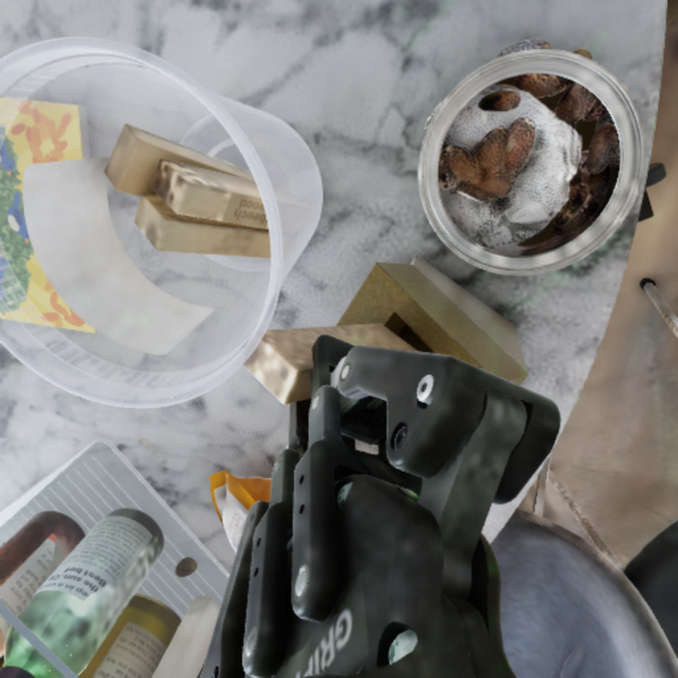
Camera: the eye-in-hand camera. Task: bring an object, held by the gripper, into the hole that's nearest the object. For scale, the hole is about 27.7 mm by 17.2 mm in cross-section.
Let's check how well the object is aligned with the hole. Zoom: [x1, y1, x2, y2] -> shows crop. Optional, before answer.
[230, 240, 510, 520]
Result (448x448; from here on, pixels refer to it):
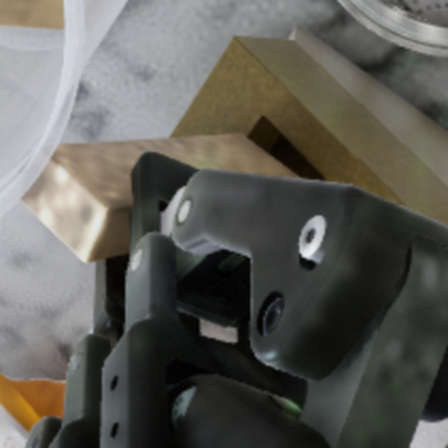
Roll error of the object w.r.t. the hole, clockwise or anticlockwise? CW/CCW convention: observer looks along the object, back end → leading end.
Anticlockwise
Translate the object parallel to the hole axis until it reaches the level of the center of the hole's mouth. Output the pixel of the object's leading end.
(272, 177)
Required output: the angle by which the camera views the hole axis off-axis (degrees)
34
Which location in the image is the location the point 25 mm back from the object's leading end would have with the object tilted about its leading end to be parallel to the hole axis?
(205, 185)
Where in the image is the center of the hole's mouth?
(278, 170)
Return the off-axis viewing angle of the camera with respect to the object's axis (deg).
36
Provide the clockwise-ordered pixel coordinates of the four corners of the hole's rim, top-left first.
(262, 113), (328, 181), (293, 227), (231, 159)
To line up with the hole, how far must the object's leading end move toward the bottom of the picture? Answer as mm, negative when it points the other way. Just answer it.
-1.8
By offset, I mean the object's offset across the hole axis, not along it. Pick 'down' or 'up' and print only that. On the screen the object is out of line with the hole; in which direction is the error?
down
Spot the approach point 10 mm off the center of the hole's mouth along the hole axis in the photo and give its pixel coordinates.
(256, 172)
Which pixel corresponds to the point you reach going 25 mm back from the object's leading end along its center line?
(204, 185)
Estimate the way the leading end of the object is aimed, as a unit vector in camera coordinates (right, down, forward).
[0.65, -0.06, 0.76]
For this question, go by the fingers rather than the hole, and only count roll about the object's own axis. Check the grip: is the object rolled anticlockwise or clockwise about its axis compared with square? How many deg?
8° anticlockwise
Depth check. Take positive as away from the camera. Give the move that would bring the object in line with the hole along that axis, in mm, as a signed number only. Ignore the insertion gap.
-2.3
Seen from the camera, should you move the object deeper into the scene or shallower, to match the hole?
Shallower
